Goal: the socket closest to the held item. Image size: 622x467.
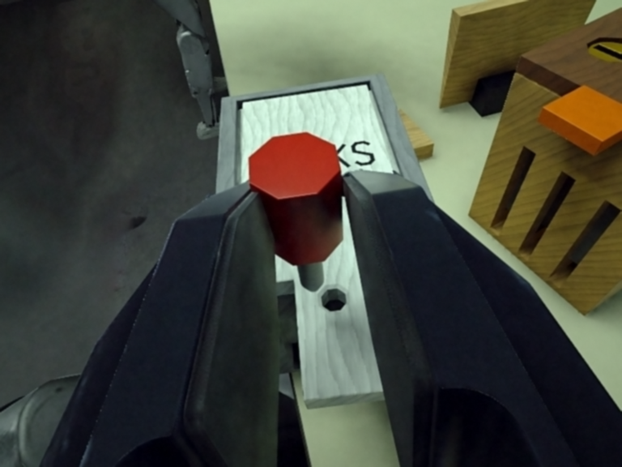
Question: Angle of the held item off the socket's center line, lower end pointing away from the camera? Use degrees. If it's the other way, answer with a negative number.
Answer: 1
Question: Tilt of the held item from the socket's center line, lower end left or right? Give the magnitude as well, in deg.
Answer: Left, 1 degree
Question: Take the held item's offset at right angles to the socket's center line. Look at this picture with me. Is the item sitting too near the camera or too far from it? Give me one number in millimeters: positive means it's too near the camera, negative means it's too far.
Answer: +4.0 mm
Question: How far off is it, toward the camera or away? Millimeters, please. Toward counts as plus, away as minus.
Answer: +4.0 mm
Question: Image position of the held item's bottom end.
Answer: (313, 287)
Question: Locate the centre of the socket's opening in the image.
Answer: (333, 298)
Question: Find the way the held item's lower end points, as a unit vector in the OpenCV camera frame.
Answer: [0.08, 0.59, 0.81]
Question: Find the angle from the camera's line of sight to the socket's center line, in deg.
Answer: 28 degrees
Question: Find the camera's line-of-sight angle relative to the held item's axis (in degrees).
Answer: 29 degrees
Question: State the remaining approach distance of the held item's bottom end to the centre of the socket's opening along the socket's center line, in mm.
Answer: 14.9 mm
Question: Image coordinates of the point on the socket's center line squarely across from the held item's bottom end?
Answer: (330, 270)
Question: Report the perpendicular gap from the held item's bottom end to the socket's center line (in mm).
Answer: 6.3 mm
